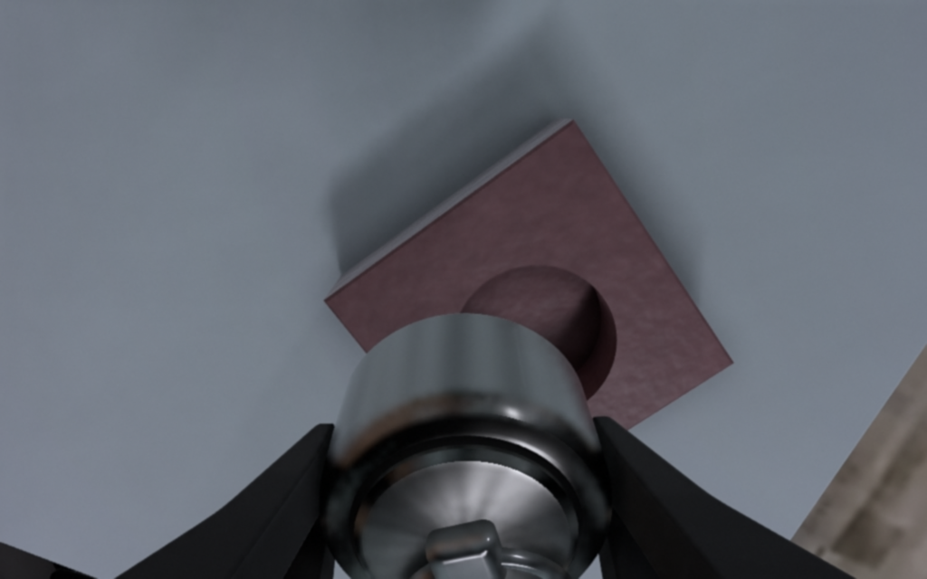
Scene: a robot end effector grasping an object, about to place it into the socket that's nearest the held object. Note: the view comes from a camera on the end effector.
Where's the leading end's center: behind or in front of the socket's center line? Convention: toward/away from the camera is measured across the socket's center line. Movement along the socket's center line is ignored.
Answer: In front
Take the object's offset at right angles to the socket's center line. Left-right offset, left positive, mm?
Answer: 18.2 mm
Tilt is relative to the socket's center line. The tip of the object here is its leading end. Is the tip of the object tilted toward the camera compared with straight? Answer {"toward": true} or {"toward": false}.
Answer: {"toward": true}
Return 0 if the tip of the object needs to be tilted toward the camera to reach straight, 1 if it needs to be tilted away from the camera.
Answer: 1
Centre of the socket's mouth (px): [534, 345]
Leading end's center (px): [463, 420]
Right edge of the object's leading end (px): [585, 401]
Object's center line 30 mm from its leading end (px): [466, 546]
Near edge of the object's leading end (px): [439, 313]
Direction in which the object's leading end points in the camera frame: [-0.01, -0.41, 0.91]
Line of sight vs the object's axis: 35.6°
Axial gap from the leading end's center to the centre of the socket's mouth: 61.8 mm
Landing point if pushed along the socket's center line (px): [462, 318]
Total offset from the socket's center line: 21.3 mm
